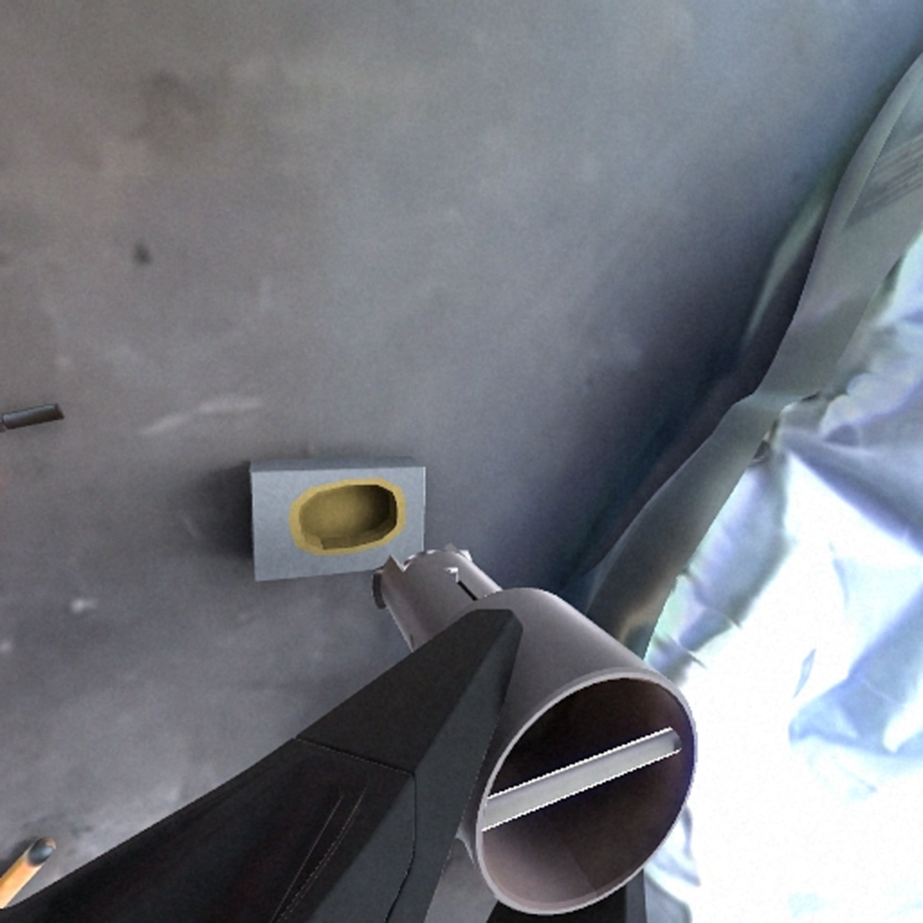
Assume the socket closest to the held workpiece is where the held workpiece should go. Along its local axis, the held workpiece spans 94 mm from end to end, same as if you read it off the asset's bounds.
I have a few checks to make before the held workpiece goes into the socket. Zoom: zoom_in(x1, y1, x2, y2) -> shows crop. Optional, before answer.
zoom_in(190, 353, 760, 923)
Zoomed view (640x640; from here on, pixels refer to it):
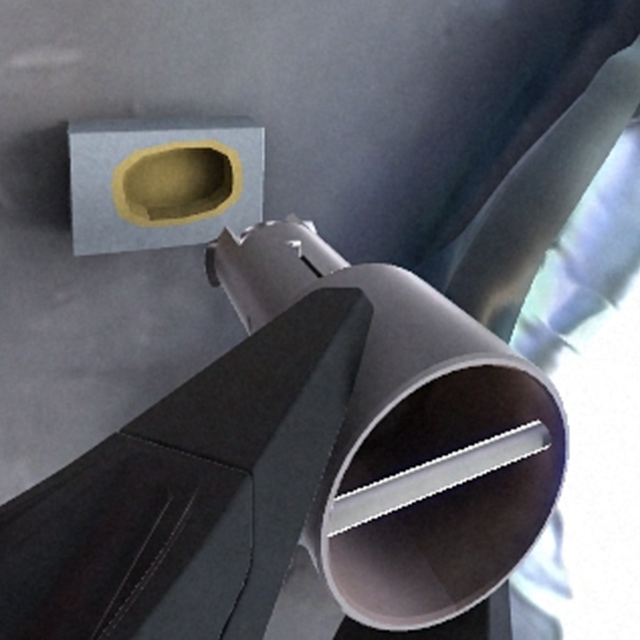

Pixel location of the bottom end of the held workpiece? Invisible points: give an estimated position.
(260,250)

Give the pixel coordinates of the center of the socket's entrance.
(179,183)

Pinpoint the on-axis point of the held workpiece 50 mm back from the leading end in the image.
(330,338)

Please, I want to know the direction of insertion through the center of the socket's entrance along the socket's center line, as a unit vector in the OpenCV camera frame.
[-0.34, -0.18, 0.92]

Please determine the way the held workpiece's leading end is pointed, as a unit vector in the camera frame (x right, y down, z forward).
[-0.36, -0.17, 0.92]

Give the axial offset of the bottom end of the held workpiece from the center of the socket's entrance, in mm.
28.6 mm

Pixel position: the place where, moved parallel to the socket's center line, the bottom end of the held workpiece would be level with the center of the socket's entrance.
(237,217)

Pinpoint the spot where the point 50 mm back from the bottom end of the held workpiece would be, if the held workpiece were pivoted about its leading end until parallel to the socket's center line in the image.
(324,341)

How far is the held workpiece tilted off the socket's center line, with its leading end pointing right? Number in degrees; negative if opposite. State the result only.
-1

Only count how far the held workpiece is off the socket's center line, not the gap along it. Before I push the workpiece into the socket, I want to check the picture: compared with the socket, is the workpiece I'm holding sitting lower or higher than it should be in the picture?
lower

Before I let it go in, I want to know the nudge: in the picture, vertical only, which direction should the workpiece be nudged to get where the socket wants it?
Up

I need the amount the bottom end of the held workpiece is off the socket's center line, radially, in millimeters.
23.1 mm
